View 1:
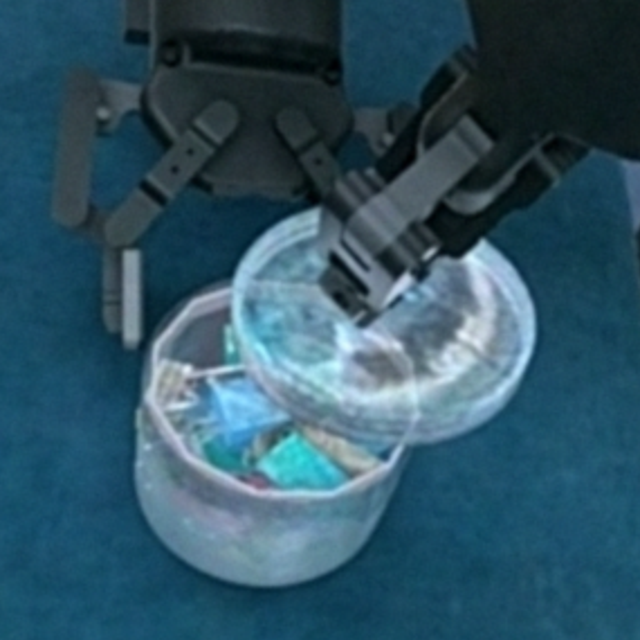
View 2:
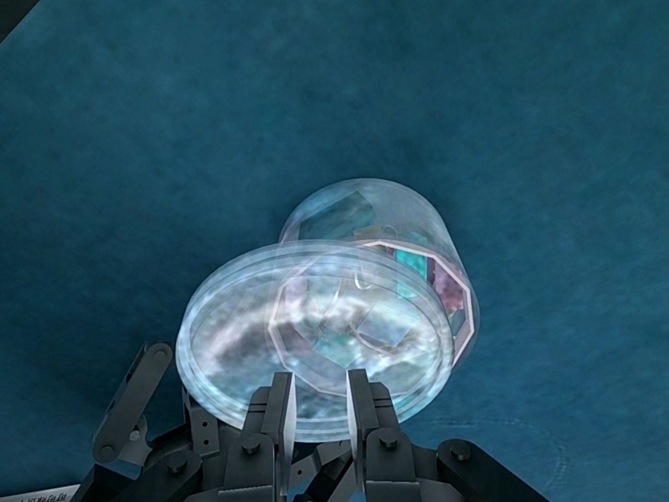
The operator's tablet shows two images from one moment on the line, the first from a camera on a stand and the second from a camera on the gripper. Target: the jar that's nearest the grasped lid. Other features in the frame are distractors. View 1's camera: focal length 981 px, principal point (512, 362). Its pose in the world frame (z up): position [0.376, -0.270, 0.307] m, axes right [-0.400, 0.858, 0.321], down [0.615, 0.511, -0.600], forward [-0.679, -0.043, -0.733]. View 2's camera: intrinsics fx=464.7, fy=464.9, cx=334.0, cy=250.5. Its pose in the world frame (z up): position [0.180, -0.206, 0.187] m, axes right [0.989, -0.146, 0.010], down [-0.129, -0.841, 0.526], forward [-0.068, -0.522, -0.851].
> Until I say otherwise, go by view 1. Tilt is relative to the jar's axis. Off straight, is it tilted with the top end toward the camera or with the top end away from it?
Top away
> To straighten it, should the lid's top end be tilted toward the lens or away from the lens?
Toward the lens, 2 degrees.
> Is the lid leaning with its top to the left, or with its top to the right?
Top to the left
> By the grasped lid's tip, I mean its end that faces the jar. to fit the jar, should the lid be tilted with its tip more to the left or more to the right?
left
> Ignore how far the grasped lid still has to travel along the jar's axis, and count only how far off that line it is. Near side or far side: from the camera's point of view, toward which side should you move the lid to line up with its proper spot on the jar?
Near side
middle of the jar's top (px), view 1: (290, 381)
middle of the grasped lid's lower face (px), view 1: (384, 326)
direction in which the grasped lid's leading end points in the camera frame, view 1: [-0.22, 0.65, 0.73]
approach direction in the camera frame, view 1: [-0.32, 0.60, 0.73]
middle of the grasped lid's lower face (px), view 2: (316, 343)
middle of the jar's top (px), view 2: (371, 330)
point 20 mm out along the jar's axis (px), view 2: (375, 362)
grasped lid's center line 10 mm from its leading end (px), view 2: (316, 364)
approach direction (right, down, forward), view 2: [-0.01, -0.53, 0.85]
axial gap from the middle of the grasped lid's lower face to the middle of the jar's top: 25.9 mm
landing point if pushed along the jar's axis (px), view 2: (318, 302)
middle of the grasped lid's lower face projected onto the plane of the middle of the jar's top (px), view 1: (368, 371)
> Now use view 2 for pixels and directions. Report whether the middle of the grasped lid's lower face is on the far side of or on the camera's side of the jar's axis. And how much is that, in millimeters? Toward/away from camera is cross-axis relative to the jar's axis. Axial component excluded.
17.2 mm to the camera's side
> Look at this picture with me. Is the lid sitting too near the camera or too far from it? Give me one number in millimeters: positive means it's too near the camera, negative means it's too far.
+17.2 mm
